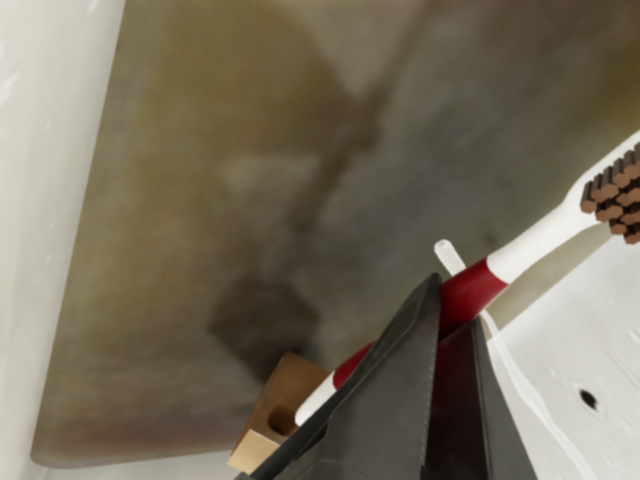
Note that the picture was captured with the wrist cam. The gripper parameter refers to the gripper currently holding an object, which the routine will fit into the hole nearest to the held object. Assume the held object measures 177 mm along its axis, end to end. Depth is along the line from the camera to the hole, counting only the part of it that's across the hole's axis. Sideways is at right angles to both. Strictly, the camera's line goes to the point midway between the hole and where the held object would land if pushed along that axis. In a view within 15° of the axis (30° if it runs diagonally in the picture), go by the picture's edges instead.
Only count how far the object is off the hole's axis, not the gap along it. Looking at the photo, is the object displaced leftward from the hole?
No

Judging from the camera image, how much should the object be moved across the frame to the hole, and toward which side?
5 mm toward the left

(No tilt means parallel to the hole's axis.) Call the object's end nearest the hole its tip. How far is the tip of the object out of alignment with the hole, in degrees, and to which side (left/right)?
9 degrees, left
